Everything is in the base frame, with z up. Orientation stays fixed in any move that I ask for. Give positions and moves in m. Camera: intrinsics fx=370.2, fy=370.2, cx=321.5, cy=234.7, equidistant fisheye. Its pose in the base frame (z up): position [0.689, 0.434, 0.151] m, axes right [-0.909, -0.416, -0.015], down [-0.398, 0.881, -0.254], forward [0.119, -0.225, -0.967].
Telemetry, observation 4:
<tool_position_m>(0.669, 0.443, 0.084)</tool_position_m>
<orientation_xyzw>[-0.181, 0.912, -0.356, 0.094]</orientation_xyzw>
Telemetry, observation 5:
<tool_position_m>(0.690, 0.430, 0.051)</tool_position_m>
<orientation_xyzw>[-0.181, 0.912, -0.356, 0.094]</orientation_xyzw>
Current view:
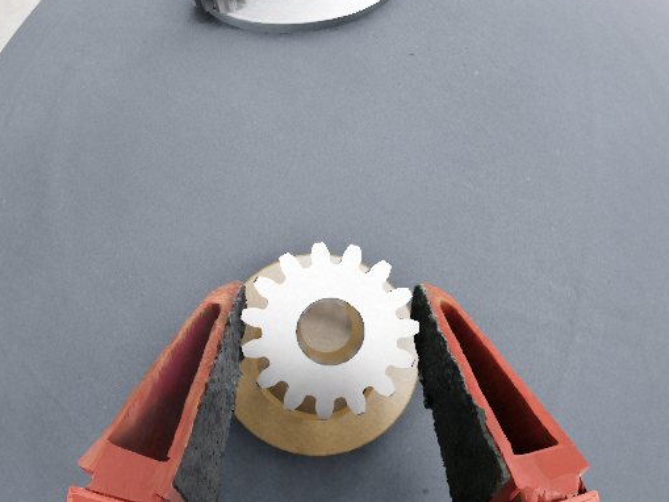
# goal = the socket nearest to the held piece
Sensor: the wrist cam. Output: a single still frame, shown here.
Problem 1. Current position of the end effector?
(0.690, 0.430, 0.051)
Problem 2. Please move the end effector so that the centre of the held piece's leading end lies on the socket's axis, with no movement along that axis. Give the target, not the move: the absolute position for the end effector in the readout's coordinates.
(0.689, 0.441, 0.051)
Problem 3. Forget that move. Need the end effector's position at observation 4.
(0.669, 0.443, 0.084)
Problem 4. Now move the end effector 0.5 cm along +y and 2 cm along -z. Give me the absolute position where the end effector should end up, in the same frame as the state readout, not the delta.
(0.690, 0.435, 0.031)
